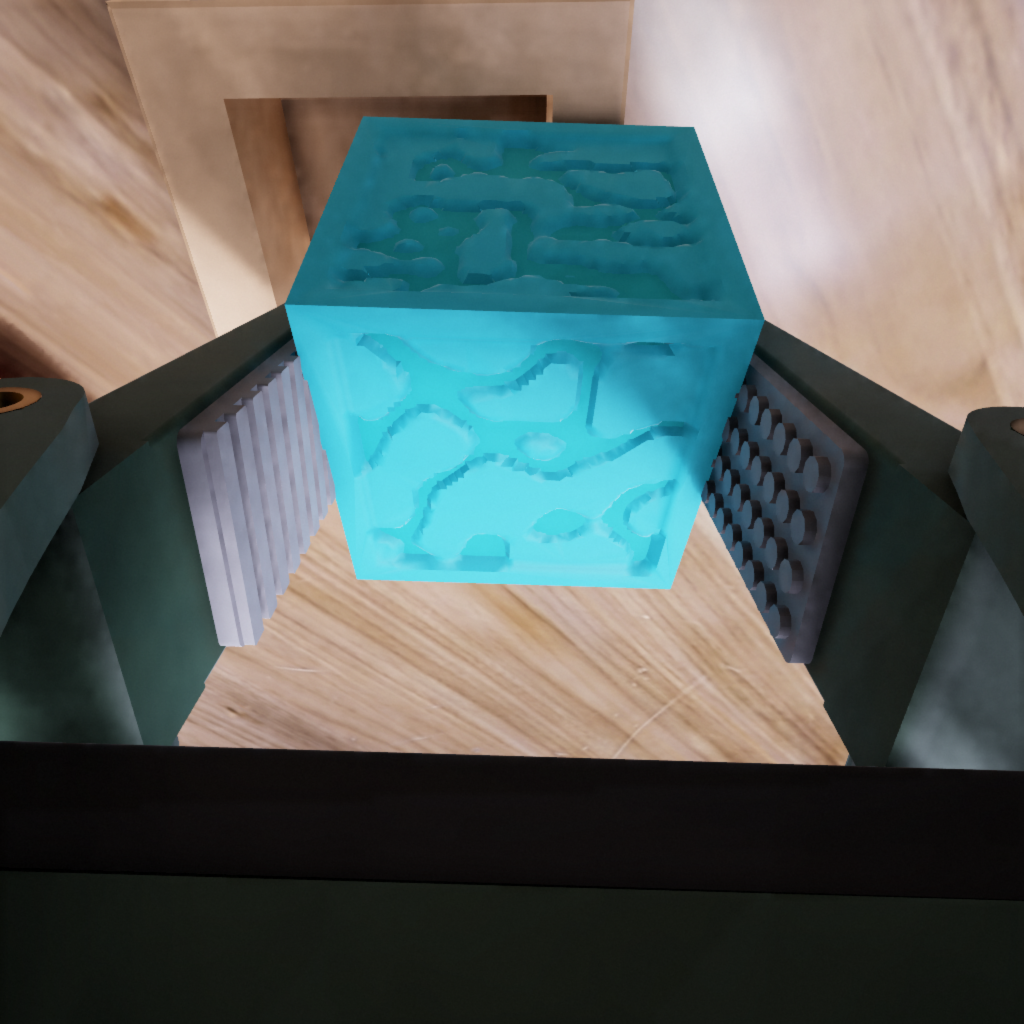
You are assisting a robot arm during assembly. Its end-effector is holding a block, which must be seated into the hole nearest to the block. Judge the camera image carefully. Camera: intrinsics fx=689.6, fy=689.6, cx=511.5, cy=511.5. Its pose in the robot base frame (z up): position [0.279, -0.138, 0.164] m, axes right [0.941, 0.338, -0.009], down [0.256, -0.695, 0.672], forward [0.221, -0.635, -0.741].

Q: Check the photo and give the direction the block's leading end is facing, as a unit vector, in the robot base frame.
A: [-0.03, 0.13, -0.99]
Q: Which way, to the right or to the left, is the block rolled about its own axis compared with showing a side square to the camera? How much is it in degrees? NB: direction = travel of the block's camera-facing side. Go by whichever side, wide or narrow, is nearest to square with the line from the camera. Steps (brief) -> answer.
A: Across its leading end, its midline runs from x=383, y=268 to x=662, y=277
Square to the camera, that would run from x=383, y=269 to x=663, y=275
So it's rolled about 1° to the right
=> Right, 1°
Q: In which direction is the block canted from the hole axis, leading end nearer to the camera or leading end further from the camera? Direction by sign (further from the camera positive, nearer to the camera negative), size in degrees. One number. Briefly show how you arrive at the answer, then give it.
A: Leading end at x=523, y=272
50 mm back along its center line: x=518, y=476
If it were straight, that would be at x=524, y=438
The difference has a component of 40.9 px further from the camera
At about 6.26 px/mm, that's 40.9 / 6.26 = 6.5 mm
Its tail end leans asin(6.5 / 50) = 7° that way, so its leading end points nearer to the camera
=> -7
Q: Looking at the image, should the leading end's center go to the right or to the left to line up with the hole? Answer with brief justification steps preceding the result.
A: Leading end at x=523, y=272, hole at x=406, y=259
Gap along the axis ≈ 5.7 mm
Pushed straight in, it lands at x=523, y=259
Its miss has a component of 115.2 px to the right
Scale that way ≈ 5.46 px/mm
Offset = 115.2 / 5.46 = 21.1 mm
=> Left
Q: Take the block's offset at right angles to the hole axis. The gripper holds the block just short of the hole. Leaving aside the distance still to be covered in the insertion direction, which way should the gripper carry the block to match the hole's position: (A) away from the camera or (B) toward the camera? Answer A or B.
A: A
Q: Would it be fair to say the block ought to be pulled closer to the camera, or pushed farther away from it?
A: pushed
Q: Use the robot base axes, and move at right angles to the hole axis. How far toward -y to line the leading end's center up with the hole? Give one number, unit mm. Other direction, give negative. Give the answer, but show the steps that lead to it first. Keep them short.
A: Move to the right ≈ -21.1 mm, along [0.99, 0.15, 0.00]
Move further from the camera ≈ 4.1 mm, along [0.15, -0.99, 0.00]
y: -21.1 × 0.15 + 4.1 × -0.99 = -7.2 mm
=> 7.2
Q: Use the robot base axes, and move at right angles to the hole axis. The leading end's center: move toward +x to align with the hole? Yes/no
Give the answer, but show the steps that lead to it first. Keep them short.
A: Move to the right ≈ -21.1 mm, along [0.99, 0.15, 0.00]
Move further from the camera ≈ 4.1 mm, along [0.15, -0.99, 0.00]
x: -21.1 × 0.99 + 4.1 × 0.15 = -20.3 mm
=> No
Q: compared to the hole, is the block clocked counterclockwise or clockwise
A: clockwise
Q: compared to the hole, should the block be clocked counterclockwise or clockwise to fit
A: counterclockwise
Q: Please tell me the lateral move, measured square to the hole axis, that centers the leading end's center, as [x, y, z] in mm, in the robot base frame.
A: [-20.2, -7.3, 0.0]
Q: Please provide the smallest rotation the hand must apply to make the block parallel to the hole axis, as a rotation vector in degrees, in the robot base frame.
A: [-7, -2, 0]
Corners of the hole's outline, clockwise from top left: x=223, y=98, x=553, y=94, x=546, y=382, x=296, y=383
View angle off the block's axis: 31°
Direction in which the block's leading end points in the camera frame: [0.02, -0.76, 0.65]
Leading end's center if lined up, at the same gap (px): x=402, y=272
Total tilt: 8°
